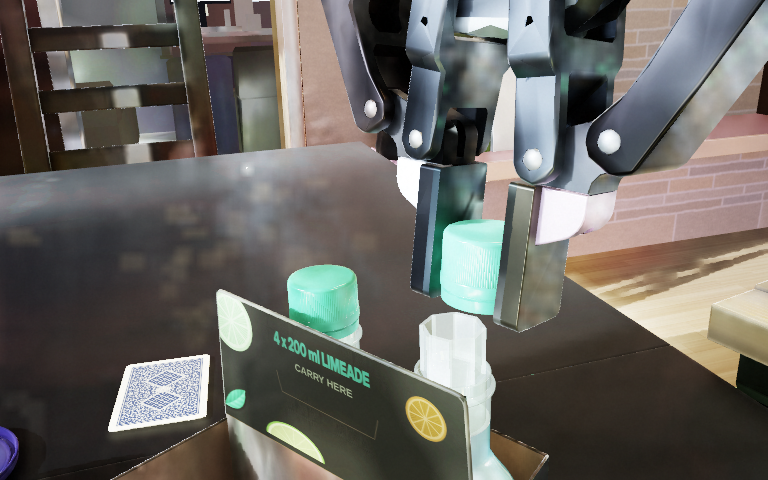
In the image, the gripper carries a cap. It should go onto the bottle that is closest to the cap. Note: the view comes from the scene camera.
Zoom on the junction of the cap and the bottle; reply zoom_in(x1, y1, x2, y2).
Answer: zoom_in(360, 140, 610, 390)
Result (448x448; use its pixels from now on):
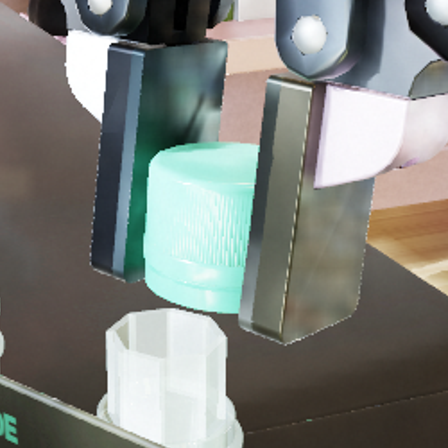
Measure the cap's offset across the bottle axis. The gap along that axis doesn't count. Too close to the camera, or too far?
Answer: Too close.
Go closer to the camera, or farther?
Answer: Farther.
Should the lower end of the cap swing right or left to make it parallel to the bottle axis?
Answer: Right
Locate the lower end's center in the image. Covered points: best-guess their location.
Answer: [223, 282]
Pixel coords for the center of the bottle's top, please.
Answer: [165, 334]
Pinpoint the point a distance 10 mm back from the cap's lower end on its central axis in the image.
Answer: [227, 222]
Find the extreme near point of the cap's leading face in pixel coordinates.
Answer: [225, 313]
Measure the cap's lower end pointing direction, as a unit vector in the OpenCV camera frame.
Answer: [-0.01, 0.96, 0.29]
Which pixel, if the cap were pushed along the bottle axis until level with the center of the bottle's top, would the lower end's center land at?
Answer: [222, 366]
